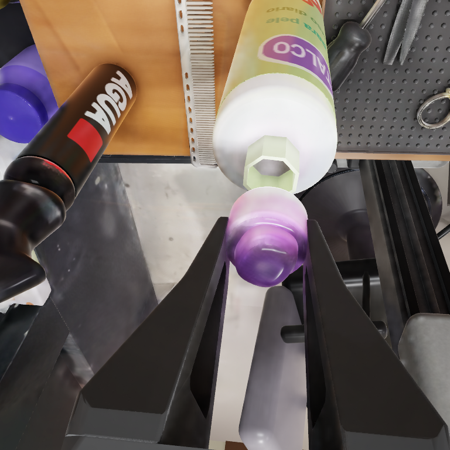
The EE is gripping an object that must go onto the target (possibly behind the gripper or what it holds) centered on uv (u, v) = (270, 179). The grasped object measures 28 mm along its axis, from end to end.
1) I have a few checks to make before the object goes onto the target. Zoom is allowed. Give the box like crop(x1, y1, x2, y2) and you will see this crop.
crop(180, 150, 360, 330)
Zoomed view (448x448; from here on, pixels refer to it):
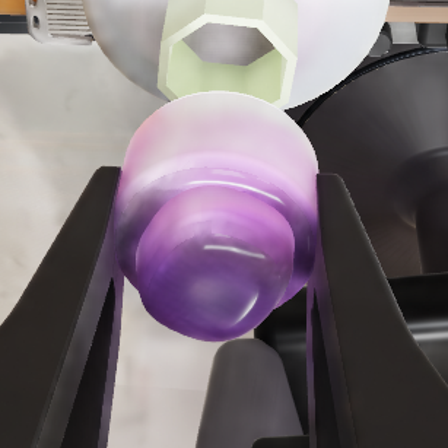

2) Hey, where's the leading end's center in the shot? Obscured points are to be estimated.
(220, 170)

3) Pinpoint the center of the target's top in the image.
(225, 73)

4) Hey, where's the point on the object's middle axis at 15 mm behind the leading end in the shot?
(214, 236)

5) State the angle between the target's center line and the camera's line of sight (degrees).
37°

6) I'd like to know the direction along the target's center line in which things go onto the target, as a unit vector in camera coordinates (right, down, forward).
[0.13, -0.68, 0.72]

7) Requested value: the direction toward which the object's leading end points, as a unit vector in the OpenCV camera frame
[0.14, -0.58, 0.80]

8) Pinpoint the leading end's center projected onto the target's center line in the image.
(218, 157)

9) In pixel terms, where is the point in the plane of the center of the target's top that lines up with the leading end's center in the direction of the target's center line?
(227, 87)

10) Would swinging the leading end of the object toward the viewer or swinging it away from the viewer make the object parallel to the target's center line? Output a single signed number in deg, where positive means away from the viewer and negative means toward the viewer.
-7

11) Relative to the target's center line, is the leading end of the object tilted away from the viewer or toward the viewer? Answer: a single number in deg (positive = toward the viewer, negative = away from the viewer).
-7

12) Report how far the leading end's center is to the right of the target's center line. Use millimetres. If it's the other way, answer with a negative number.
0.4

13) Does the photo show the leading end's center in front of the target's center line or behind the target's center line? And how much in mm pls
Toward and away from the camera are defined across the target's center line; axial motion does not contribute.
behind, 2.6 mm

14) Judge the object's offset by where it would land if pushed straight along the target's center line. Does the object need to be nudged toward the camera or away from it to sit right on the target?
Toward it

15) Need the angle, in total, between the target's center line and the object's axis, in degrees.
7°
